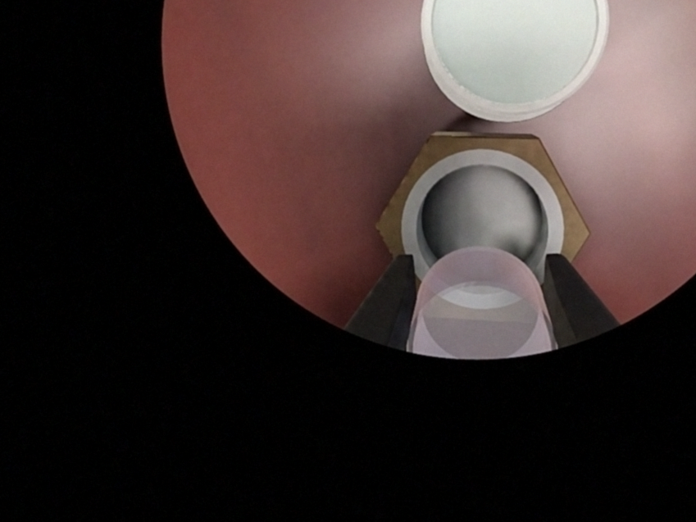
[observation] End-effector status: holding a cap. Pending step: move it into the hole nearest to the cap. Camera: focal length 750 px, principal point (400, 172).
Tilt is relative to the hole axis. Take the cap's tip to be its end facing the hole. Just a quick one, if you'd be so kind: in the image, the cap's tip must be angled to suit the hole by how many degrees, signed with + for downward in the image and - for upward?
+3.3°

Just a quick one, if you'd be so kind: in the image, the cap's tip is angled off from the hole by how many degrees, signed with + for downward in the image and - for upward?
-3.3°

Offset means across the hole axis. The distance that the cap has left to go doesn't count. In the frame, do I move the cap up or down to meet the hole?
up

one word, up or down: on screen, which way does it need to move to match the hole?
up

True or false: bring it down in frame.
False
